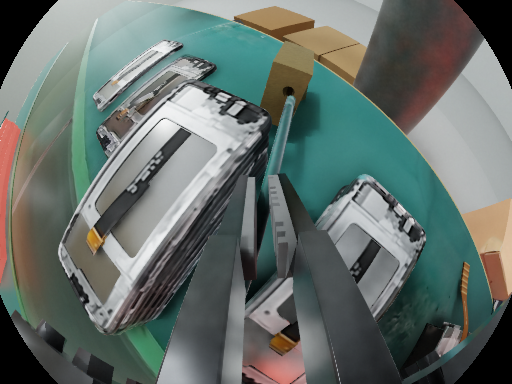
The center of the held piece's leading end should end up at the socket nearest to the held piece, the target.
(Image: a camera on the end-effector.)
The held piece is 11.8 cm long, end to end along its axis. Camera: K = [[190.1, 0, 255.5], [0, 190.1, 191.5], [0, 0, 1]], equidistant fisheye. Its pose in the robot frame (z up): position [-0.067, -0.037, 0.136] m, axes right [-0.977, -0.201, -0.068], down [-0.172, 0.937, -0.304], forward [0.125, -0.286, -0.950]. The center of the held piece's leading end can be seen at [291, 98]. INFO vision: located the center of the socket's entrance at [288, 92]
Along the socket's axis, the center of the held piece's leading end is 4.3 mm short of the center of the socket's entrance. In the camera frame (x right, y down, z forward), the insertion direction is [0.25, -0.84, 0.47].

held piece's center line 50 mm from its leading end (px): [275, 165]
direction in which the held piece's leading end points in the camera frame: [0.26, -0.89, 0.37]
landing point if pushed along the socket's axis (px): [292, 95]

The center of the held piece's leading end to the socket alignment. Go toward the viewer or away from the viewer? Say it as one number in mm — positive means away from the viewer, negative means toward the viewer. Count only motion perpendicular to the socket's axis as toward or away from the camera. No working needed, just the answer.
-1.5

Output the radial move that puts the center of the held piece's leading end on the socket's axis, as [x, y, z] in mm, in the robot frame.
[2.5, -0.5, 1.8]

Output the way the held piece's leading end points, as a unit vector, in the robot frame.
[-0.05, -0.99, -0.10]

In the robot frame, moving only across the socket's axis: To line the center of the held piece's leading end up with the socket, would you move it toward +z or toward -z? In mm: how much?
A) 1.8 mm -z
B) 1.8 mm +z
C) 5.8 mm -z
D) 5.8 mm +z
B

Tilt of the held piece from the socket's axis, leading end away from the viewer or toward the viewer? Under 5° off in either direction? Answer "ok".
toward

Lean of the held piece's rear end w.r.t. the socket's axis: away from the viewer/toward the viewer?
away

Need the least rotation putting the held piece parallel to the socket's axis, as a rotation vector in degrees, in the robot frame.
[6, 0, 0]

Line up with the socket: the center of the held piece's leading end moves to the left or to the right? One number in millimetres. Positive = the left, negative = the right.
2.7
